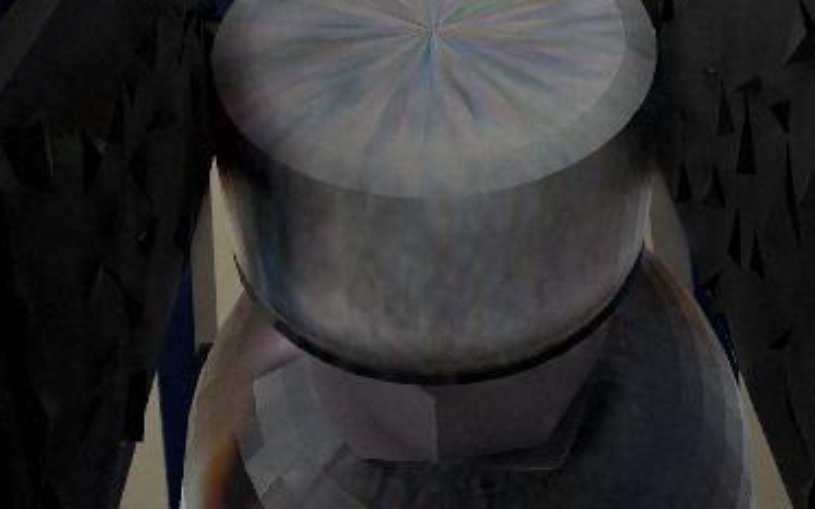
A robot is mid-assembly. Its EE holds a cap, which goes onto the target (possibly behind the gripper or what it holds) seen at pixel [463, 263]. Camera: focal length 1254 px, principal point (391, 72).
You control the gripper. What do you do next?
Tilt the cap's upper end 11° towards the camera, pivoting on its leading end. Move the cap 2.2 mm right and 6.1 mm away from the camera. Then push it straight on.
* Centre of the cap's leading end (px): (436, 214)
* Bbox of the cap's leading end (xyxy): [233, 81, 643, 385]
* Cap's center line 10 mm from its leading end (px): (432, 119)
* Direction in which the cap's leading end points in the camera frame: [0.05, 0.76, 0.64]
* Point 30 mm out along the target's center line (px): (465, 58)
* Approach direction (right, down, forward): [0.04, 0.62, 0.78]
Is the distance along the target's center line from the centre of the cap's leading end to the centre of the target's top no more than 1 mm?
No
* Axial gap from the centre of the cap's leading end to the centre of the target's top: 18.1 mm
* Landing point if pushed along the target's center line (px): (439, 322)
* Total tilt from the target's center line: 11°
